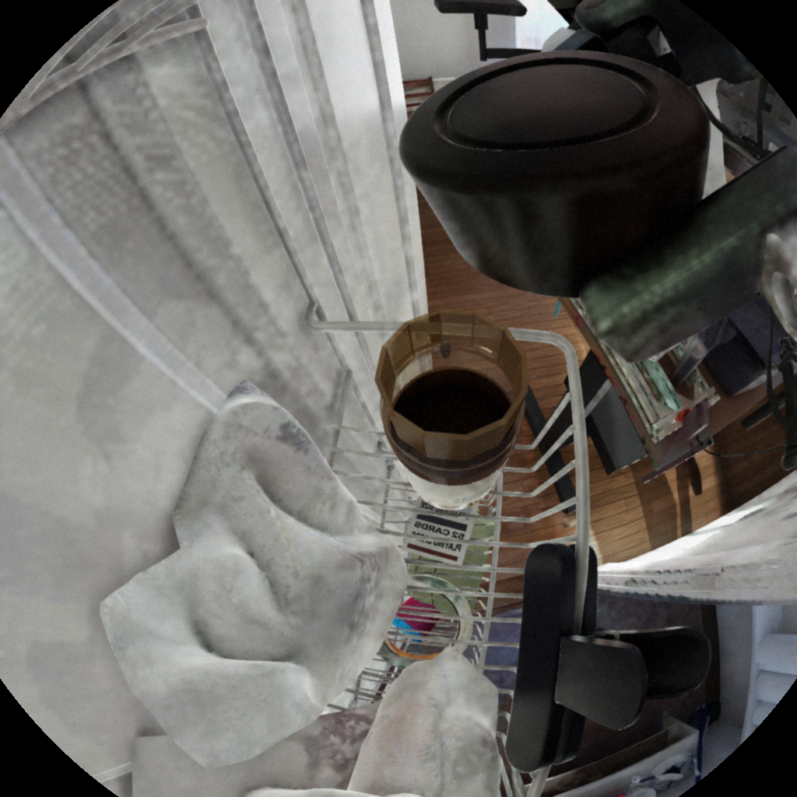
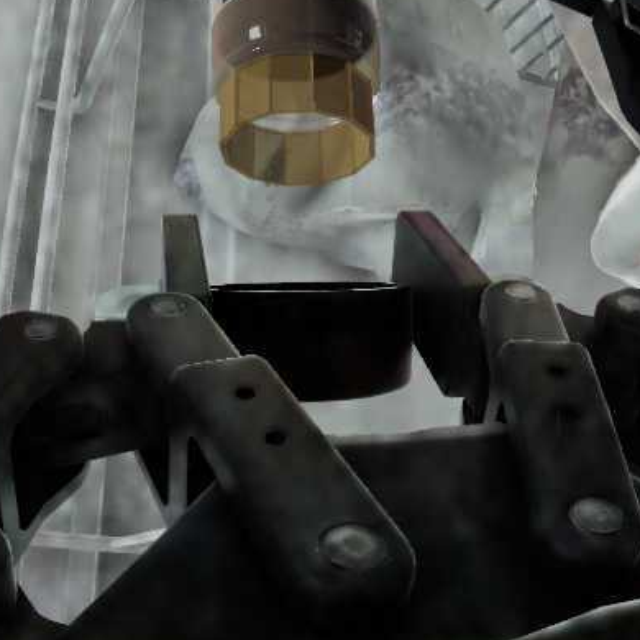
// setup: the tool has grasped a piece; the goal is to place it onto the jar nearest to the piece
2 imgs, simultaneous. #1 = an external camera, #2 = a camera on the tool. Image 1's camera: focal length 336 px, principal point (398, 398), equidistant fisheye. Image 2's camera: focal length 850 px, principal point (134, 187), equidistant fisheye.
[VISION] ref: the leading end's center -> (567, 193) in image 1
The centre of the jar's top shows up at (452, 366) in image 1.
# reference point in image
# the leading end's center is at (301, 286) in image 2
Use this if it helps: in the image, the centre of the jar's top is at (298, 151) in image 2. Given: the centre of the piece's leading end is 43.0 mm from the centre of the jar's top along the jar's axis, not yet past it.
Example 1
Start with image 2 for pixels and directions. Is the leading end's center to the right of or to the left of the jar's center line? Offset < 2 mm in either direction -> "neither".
neither
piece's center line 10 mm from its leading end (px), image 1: (557, 146)
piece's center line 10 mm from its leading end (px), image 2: (301, 336)
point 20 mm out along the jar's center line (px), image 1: (451, 312)

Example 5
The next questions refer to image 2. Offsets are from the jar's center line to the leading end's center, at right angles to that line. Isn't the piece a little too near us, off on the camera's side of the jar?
Yes

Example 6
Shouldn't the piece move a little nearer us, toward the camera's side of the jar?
No
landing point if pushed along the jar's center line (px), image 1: (530, 341)
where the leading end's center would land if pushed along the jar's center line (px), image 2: (298, 101)

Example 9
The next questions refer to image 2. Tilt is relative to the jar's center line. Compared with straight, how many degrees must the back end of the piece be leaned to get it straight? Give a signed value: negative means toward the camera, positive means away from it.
-23°
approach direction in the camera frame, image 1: [0.14, 0.45, 0.88]
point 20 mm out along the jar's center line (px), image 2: (299, 226)
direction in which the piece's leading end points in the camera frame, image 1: [0.49, 0.29, 0.82]
